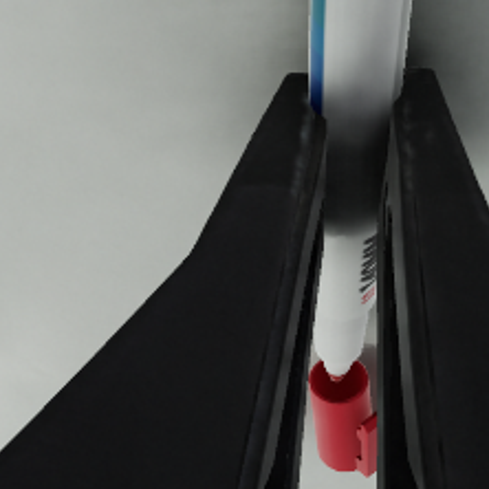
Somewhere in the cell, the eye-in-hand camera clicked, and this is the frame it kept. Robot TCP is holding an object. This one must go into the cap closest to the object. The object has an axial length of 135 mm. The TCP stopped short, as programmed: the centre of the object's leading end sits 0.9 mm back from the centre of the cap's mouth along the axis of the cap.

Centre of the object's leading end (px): (336, 378)
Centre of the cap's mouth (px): (338, 378)
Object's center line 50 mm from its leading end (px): (344, 243)
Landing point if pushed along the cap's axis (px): (336, 380)
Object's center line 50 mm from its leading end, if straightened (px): (321, 232)
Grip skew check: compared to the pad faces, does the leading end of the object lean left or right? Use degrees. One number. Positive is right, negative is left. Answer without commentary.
0
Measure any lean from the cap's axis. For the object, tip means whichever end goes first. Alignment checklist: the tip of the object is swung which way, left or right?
left
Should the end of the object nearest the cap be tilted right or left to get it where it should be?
right
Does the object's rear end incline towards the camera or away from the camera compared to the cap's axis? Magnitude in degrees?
Towards, 2°
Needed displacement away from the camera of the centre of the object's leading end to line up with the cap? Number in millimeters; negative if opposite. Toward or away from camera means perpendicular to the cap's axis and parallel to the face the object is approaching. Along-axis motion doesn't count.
0.3
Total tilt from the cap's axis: 4°
